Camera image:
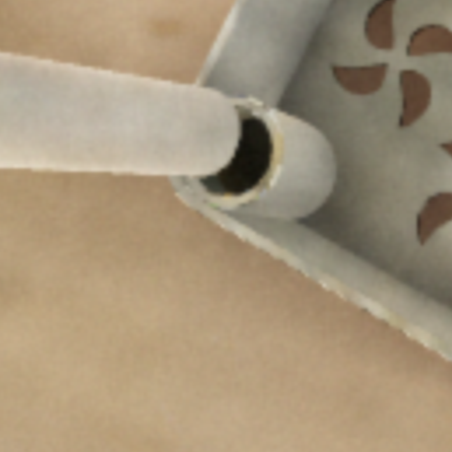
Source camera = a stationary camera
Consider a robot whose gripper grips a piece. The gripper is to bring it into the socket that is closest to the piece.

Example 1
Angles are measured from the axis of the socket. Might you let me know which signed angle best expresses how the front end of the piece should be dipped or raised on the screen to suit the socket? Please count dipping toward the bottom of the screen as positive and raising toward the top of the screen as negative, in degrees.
+7°
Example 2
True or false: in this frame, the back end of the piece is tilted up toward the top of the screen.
False
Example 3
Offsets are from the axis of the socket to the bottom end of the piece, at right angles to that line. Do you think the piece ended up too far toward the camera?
No
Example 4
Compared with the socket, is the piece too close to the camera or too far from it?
Too far
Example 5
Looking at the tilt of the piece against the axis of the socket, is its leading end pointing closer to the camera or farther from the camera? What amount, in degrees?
7 degrees closer
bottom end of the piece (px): (203, 132)
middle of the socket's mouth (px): (229, 151)
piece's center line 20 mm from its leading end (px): (113, 122)
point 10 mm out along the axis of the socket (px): (199, 141)
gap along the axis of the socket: 3 mm
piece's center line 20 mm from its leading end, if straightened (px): (135, 108)
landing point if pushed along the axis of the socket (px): (213, 135)
